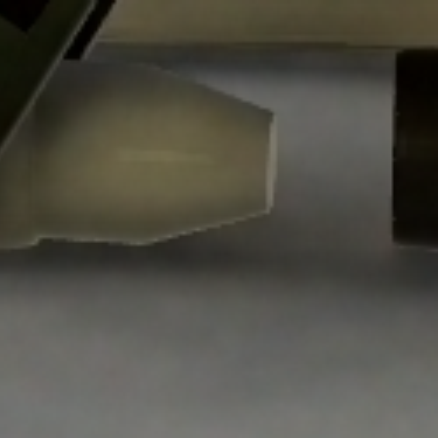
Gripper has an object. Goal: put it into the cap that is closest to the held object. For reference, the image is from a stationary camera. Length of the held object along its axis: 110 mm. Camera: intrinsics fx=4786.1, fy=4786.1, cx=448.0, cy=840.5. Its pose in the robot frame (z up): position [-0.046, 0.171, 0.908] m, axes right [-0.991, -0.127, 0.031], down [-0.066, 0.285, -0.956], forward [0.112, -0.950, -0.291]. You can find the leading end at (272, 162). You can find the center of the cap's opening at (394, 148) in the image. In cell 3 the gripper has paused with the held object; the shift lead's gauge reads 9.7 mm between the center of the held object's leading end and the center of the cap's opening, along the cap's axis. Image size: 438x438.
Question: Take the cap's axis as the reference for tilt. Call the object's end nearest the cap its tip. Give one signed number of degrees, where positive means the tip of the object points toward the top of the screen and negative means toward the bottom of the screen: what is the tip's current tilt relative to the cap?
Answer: -2
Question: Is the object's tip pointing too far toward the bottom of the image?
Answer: Yes
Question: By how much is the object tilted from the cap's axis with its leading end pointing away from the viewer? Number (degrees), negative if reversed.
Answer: -4
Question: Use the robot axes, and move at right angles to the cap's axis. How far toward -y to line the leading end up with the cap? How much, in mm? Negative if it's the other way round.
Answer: -7
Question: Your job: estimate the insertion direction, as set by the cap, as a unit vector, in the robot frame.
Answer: [-0.99, -0.15, 0.00]
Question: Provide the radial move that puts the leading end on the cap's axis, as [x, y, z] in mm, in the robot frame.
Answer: [-1.0, 6.7, 2.4]
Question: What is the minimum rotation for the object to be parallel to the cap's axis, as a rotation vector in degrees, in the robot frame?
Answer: [0, 2, 5]
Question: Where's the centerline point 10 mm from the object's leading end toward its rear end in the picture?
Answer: (149, 155)
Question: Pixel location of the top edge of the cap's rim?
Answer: (396, 54)
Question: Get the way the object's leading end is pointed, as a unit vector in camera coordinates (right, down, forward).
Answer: [1.00, 0.07, -0.04]
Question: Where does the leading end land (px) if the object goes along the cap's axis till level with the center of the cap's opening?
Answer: (392, 165)
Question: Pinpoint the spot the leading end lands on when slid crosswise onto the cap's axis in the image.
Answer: (271, 145)
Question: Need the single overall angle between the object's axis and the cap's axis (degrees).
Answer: 5
